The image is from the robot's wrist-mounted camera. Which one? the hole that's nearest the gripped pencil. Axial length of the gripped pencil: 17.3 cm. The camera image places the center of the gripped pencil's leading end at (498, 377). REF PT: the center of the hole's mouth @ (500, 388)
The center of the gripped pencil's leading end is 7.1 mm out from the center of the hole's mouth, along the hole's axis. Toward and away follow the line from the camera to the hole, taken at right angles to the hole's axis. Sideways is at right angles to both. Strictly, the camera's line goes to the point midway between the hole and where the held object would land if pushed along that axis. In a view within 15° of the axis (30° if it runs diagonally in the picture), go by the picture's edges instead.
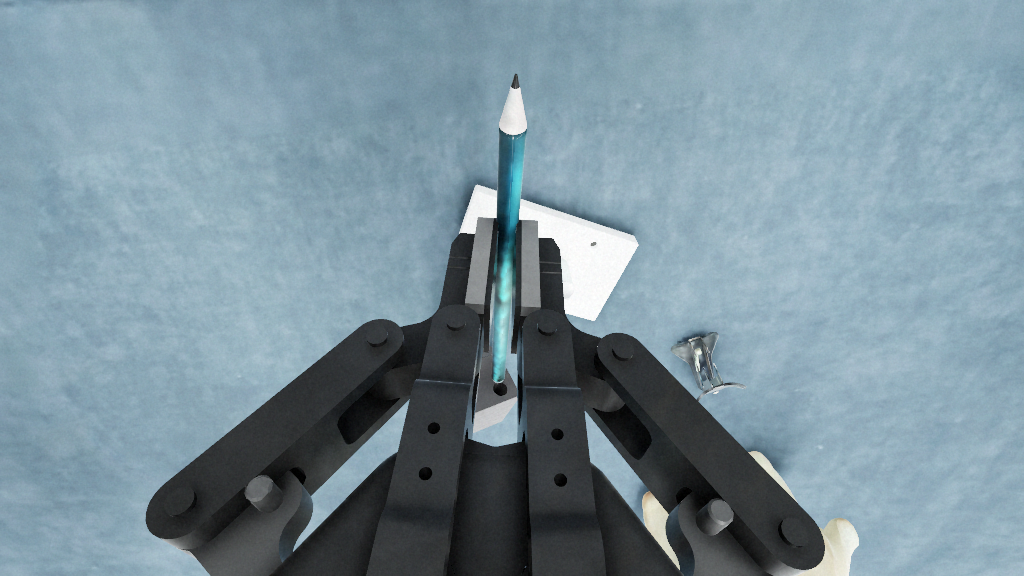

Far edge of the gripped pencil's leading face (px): (501, 372)
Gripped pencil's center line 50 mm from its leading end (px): (500, 332)
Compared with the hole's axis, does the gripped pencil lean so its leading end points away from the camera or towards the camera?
Away
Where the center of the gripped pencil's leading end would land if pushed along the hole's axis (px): (494, 383)
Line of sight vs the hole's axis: 30 deg
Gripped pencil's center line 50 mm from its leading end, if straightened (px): (528, 327)
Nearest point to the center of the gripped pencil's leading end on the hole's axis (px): (504, 383)
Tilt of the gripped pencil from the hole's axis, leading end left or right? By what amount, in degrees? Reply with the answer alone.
Right, 10 deg
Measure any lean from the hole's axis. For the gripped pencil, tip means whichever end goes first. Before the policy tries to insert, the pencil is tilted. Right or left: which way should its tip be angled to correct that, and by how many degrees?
Left, 10 degrees
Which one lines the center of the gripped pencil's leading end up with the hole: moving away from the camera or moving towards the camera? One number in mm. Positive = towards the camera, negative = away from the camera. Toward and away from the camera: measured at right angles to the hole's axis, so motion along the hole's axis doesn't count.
0.7
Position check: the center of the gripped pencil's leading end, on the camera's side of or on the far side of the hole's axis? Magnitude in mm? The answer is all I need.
Far side, 0.7 mm
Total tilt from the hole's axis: 15 deg
